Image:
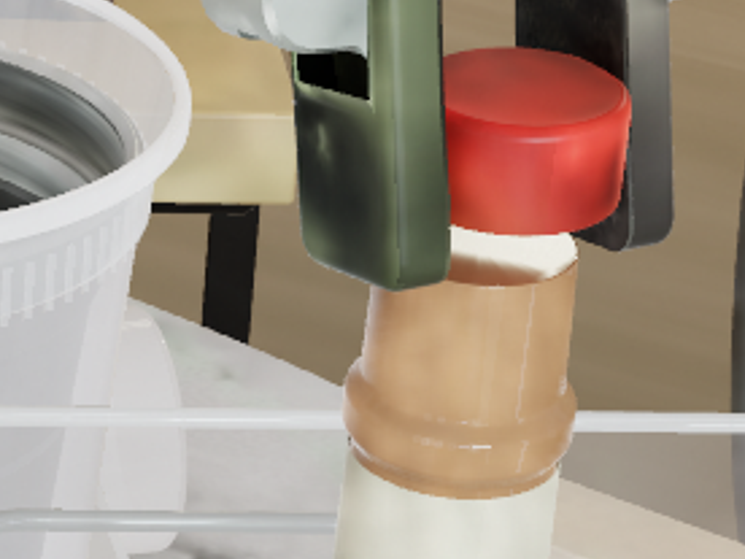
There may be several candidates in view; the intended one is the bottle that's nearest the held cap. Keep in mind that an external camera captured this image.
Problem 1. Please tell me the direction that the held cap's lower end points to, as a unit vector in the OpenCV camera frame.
[-0.04, 0.92, 0.38]

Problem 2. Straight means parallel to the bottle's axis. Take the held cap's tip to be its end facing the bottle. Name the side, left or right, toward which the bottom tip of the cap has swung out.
right

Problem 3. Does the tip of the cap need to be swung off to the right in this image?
No.

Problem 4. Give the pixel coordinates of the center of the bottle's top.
x=478, y=241

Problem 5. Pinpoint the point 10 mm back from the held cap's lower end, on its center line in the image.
x=515, y=105

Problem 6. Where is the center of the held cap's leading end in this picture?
x=510, y=189

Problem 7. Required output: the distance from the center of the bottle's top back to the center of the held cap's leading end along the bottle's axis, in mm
6.4

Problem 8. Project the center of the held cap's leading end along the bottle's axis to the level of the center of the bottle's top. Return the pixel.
x=504, y=242

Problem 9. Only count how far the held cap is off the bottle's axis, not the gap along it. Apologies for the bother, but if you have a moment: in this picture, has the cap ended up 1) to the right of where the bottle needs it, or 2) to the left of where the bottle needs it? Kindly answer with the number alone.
1

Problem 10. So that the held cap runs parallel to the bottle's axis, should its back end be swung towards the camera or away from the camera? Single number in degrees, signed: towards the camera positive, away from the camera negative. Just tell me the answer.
0

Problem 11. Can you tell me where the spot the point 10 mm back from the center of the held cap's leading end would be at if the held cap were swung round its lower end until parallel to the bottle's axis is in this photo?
x=519, y=106

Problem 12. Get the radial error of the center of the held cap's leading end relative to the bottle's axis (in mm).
2.9
